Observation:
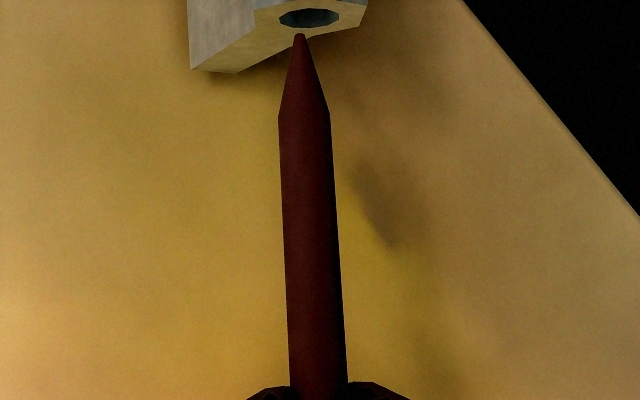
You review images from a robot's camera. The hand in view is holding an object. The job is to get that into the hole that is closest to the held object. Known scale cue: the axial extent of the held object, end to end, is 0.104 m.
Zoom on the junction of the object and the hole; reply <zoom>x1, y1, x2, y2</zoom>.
<zoom>170, 0, 410, 240</zoom>
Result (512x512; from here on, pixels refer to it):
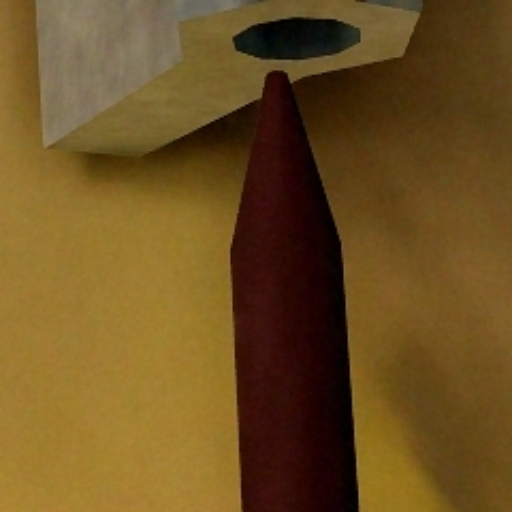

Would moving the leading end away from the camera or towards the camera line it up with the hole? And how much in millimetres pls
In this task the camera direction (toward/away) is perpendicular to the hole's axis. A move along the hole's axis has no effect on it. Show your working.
Leading end at (276, 76), hole at (297, 39)
Gap along the axis ≈ 4.7 mm
Pushed straight in, it lands at (273, 24)
Its miss has a component of 16.6 px towards the camera
Scale that way ≈ 3.6 px/mm
Offset = 16.6 / 3.6 = 4.6 mm
=> 4.6 mm away

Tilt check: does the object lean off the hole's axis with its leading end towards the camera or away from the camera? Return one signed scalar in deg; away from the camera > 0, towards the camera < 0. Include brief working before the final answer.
If it were straight, the object would be seen about 73° from end-on
It's seen about 61° from end-on
Its back end leans 73 - 61 = 12° towards the camera, so its leading end points away from the camera
=> 12

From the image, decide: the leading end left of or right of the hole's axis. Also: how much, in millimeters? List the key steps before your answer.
Leading end at (276, 76), hole at (297, 39)
Gap along the axis ≈ 4.7 mm
Pushed straight in, it lands at (273, 24)
Its miss has a component of 22.4 px left
Scale that way ≈ 10.95 px/mm
Offset = 22.4 / 10.95 = 2.0 mm
=> 2.0 mm left

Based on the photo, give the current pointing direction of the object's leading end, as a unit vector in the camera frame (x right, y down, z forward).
[-0.06, -0.97, 0.25]
